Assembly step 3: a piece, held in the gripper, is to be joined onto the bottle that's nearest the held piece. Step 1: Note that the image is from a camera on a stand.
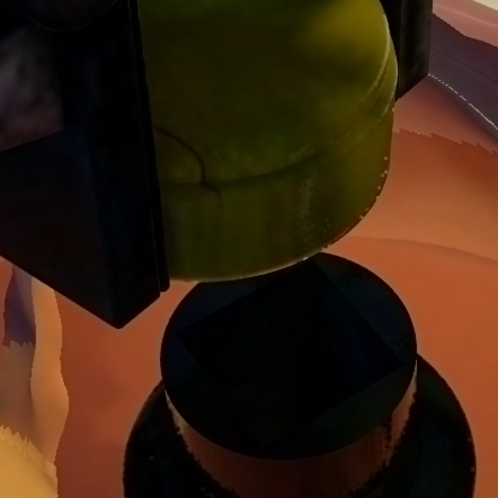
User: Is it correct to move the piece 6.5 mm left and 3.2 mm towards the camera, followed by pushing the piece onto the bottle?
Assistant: No. That move goes the wrong way. Swing the piece's rear end 2° left and 5° towards the camera, pivoting on its lower end. Move the piece 6.5 mm right and 3.2 mm towards the camera. Then push it straight on.
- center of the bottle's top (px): [289, 349]
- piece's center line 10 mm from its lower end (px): [203, 79]
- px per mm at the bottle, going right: 7.9
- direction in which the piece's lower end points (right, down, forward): [-0.04, 0.69, 0.73]
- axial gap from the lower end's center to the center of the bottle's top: 34.8 mm
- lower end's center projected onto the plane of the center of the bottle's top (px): [235, 335]
